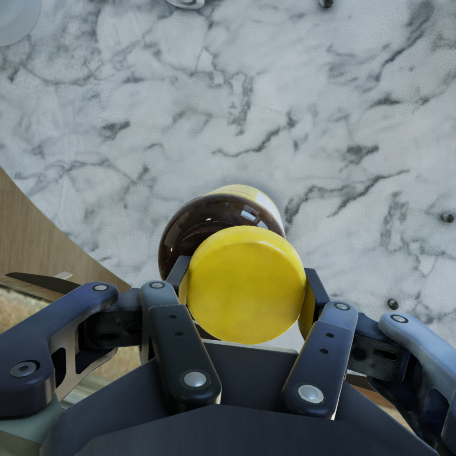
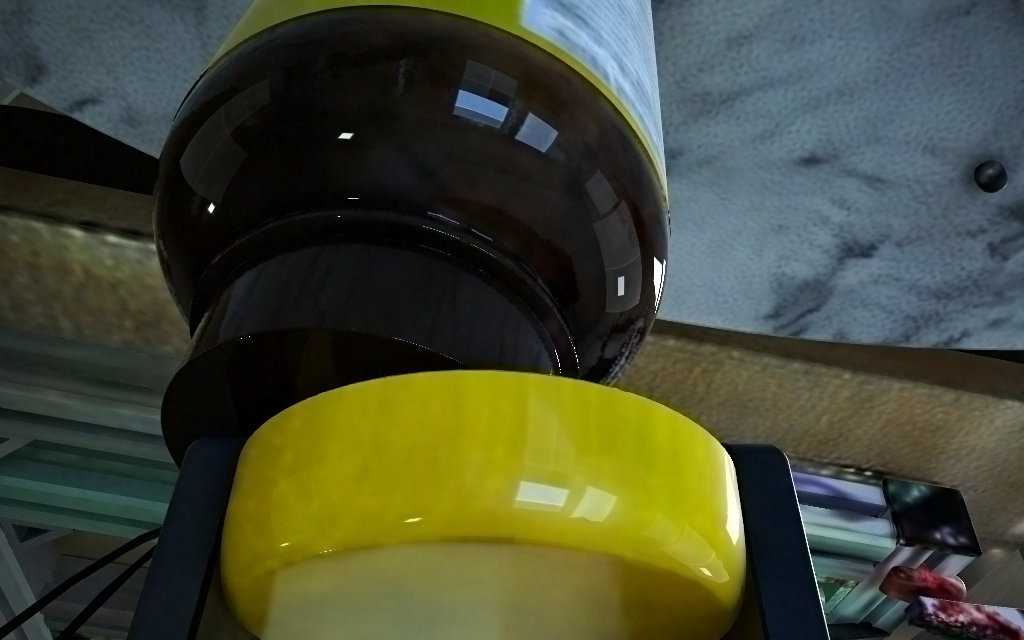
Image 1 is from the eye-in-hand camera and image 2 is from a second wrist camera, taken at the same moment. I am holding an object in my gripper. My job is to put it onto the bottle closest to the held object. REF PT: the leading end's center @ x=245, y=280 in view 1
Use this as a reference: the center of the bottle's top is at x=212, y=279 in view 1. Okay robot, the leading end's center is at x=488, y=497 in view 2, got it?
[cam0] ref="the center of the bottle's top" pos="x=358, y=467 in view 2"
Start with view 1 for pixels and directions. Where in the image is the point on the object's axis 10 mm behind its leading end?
x=245, y=290
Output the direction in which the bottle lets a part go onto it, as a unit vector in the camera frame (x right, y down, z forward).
[0.11, -0.17, 0.98]
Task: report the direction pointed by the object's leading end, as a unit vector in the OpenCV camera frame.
[0.06, -0.33, 0.94]
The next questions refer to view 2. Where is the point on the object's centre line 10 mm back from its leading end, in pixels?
x=485, y=583
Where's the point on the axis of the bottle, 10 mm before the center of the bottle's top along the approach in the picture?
x=339, y=538
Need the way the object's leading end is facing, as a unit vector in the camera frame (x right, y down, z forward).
[0.02, -0.81, 0.59]
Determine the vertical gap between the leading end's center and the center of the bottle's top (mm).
5.1 mm
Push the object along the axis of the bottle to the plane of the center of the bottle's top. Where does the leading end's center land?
x=492, y=462
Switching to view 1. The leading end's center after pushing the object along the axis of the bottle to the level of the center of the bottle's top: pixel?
x=246, y=277
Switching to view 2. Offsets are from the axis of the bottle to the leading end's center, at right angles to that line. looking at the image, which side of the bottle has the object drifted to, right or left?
right
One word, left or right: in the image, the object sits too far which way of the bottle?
right
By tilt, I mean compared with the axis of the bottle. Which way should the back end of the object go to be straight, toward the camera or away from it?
Toward the camera, by 9°.
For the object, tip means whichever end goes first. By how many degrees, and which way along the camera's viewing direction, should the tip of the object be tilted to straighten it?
9° away from the camera
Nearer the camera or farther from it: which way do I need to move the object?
Farther from it.
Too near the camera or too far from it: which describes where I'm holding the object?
Too near the camera.
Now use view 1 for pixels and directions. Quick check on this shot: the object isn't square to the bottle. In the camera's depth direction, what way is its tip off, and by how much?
Toward the camera, 8°
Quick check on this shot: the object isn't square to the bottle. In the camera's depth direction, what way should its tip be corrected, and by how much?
Away from the camera, 8°
